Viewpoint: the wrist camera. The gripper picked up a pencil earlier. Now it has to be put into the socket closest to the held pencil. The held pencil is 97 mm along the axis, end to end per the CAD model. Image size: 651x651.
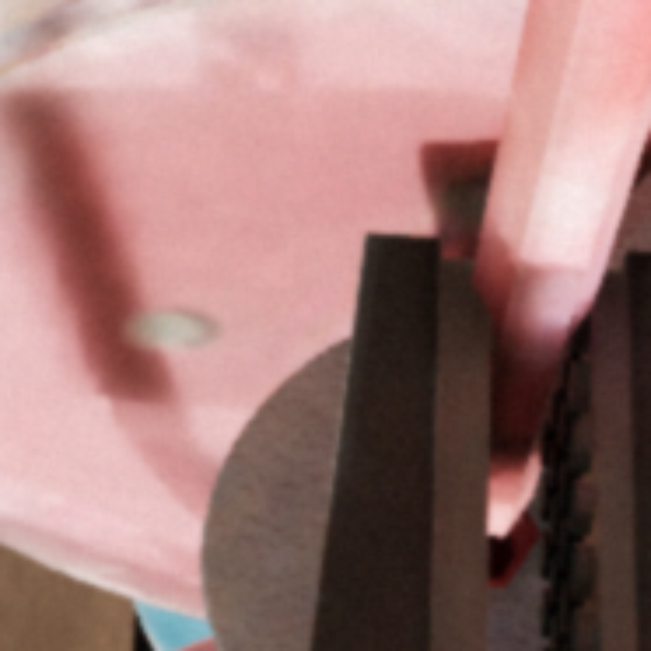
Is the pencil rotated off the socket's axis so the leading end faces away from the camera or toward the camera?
Away

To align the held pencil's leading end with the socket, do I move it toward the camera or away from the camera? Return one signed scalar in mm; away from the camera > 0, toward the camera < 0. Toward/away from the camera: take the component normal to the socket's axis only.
-2

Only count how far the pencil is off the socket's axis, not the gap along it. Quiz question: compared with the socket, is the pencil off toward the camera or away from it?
Away from it
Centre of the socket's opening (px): x=472, y=533
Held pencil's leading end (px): x=480, y=492
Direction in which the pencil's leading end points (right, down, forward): [-0.10, 0.43, 0.90]
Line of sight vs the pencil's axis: 22 degrees
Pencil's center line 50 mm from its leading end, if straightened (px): x=404, y=65
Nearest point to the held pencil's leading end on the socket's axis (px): x=469, y=517
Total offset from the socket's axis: 2 mm
